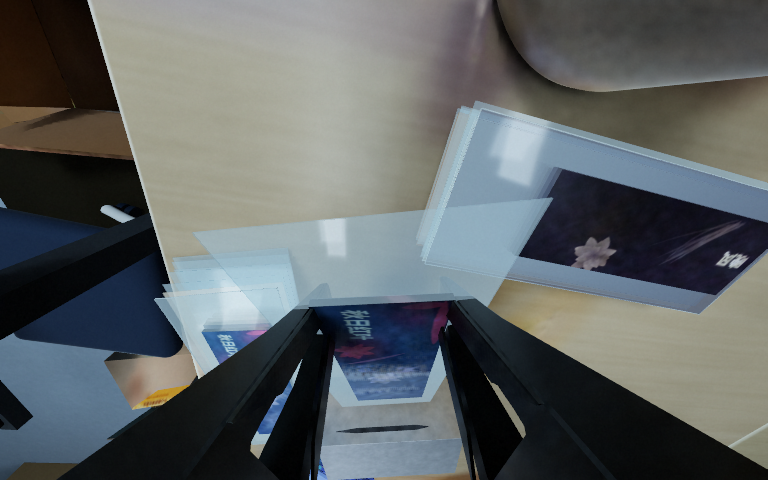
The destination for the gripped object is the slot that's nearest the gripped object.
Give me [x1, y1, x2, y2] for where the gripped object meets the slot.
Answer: [150, 30, 600, 480]
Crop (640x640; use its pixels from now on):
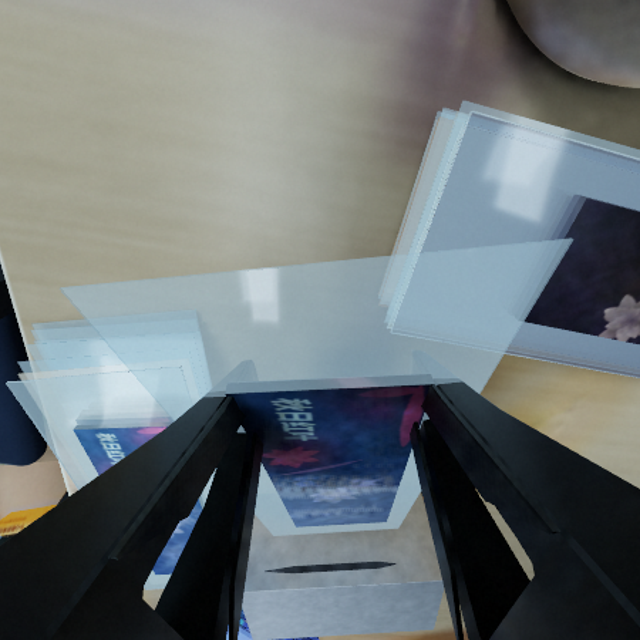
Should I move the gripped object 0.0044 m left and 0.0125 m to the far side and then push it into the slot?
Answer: No. That move goes the wrong way. Tilt the gripped object's tail end 17.9 deg to the far side, pivoting on its leading end. Move the gripped object 0.0044 m left and 0.0125 m to the near side. Then guide it straight in.
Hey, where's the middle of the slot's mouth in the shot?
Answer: (330, 567)
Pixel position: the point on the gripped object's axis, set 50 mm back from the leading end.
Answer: (334, 511)
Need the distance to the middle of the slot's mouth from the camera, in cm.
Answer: 24.2 cm
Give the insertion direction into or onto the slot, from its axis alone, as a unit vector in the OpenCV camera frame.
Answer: [0.03, 0.89, 0.45]
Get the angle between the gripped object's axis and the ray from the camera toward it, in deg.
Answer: 9.5 deg
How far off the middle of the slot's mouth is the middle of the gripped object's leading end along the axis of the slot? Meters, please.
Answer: 0.0113 m
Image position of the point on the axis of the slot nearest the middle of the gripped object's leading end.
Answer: (329, 557)
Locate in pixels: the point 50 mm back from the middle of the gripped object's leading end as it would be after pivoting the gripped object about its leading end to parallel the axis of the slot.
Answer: (333, 478)
